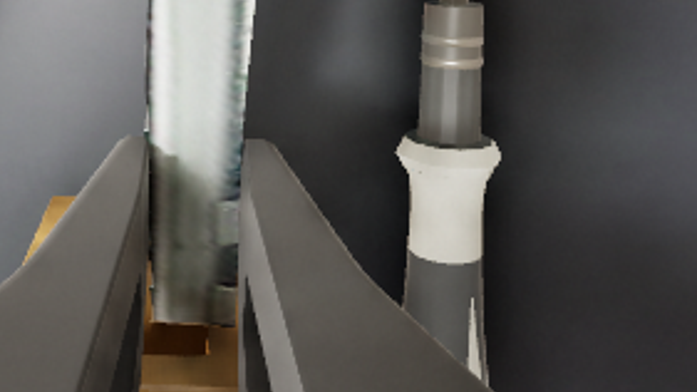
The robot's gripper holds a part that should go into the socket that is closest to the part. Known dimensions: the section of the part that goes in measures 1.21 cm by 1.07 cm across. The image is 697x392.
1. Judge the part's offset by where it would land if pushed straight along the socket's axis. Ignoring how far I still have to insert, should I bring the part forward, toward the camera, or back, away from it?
I should bring it forward.

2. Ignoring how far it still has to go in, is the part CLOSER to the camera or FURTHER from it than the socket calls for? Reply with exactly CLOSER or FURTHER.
FURTHER

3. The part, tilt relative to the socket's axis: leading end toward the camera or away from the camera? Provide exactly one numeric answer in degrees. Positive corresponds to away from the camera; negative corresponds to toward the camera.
18.6

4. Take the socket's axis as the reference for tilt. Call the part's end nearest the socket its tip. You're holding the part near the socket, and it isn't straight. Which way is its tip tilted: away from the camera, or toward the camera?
away

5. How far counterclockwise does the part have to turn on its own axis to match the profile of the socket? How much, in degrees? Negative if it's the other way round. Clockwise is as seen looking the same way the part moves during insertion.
1.5

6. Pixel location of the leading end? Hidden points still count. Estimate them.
(194, 293)

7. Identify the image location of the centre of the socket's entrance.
(157, 326)

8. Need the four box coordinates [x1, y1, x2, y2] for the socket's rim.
[100, 299, 208, 357]

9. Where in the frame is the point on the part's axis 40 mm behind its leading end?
(205, 9)

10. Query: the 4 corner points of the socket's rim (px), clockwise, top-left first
(111, 299), (208, 302), (208, 357), (100, 353)

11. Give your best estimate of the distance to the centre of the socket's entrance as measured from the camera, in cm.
13.5 cm

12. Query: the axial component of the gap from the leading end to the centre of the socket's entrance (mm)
3.3 mm

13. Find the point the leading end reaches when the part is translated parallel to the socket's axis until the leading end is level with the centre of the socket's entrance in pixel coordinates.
(193, 319)
